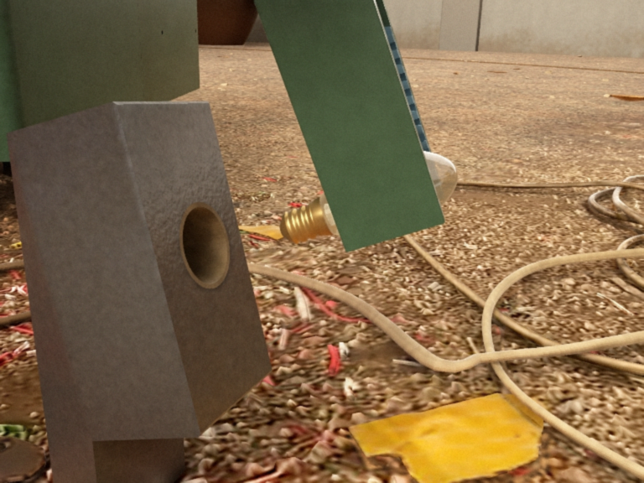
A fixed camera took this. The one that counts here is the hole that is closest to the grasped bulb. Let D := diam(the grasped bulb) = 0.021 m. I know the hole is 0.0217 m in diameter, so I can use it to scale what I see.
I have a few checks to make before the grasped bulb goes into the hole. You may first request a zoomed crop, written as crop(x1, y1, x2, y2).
crop(130, 0, 500, 370)
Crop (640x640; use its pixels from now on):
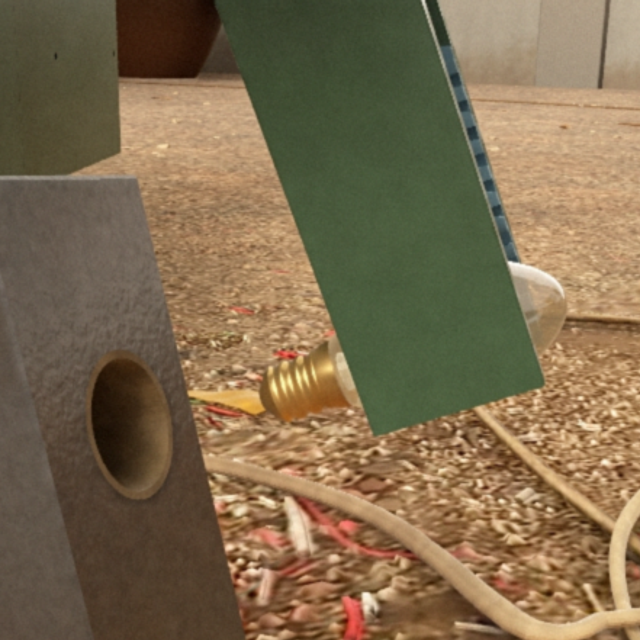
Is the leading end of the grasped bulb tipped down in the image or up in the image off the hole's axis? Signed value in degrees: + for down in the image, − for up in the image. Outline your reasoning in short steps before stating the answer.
Leading end at (263, 399)
30 mm back along its center line: (447, 336)
If it were straight, that would be at (449, 367)
The difference has a component of 31.6 px up in the image
At about 6.94 px/mm, that's 31.6 / 6.94 = 4.6 mm
Its back end leans asin(4.6 / 30) = 9° that way, so its leading end points down in the image
So: 9
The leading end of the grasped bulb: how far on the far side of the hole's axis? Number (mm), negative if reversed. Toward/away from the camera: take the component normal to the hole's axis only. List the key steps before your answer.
Leading end at (263, 399), hole at (131, 424)
Gap along the axis ≈ 24.0 mm
Pushed straight in, it lands at (131, 422)
Its miss has a component of 0.2 px away from the camera
Scale that way ≈ 3.44 px/mm
Offset = 0.2 / 3.44 = 0.1 mm
So: 0.1
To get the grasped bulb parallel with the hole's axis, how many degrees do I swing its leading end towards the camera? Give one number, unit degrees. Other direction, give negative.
-7
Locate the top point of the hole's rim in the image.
(120, 357)
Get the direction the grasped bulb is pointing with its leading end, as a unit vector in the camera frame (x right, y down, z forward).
[-0.91, 0.31, 0.27]
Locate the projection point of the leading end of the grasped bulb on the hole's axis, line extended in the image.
(263, 401)
